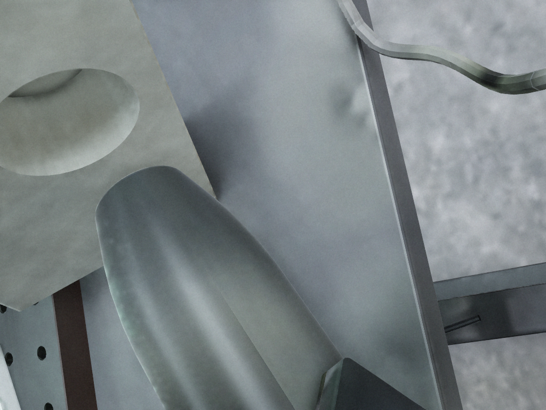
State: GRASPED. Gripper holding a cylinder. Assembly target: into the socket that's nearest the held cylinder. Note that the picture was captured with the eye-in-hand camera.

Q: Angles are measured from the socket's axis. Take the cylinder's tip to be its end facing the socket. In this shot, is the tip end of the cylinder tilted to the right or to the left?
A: It's tilted to the left.
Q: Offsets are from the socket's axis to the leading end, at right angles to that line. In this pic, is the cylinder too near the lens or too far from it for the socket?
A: Too far
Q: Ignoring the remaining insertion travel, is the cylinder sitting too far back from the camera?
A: Yes.
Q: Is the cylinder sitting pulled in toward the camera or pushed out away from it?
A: Pushed out away from the camera, 11.2 mm.
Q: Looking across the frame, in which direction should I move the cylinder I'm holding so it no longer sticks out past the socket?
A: To the left.
